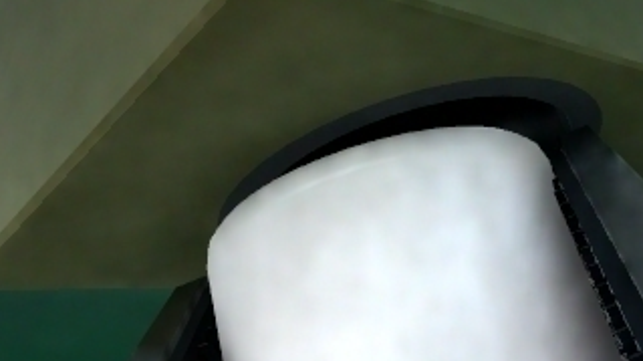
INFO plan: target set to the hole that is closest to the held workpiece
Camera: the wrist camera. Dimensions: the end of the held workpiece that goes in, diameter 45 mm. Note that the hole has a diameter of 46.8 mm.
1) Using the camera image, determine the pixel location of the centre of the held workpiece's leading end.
[378, 198]
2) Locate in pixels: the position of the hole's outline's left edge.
[255, 236]
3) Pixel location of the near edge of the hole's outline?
[398, 113]
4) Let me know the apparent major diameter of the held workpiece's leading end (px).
340 px
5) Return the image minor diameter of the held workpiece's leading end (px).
111 px
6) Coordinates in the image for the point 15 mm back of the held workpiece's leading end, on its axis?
[410, 313]
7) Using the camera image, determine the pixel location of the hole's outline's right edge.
[573, 135]
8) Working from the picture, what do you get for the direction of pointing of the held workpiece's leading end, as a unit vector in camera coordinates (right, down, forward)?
[-0.28, -0.83, 0.49]
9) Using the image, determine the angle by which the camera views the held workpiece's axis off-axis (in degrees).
71°
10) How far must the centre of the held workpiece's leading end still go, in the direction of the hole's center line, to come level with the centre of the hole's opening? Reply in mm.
3.7 mm
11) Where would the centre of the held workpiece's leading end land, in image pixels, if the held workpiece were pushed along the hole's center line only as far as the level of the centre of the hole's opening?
[370, 173]
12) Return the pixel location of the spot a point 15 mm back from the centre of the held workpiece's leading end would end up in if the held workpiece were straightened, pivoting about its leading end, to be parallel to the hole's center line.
[410, 311]
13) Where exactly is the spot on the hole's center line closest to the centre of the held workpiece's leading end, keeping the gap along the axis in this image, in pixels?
[424, 209]
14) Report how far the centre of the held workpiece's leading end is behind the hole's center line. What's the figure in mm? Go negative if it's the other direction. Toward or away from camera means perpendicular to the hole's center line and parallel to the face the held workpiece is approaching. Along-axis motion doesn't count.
-8.9
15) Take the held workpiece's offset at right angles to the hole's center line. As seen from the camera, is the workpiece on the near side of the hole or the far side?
near
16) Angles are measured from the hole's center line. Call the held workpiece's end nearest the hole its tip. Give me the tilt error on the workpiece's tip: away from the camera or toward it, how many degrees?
Toward the camera, 3°
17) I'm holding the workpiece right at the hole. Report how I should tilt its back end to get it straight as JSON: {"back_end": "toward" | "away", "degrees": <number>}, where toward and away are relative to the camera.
{"back_end": "toward", "degrees": 3}
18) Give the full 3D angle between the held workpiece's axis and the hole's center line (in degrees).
3°
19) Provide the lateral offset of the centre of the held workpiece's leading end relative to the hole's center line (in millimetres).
10.5 mm
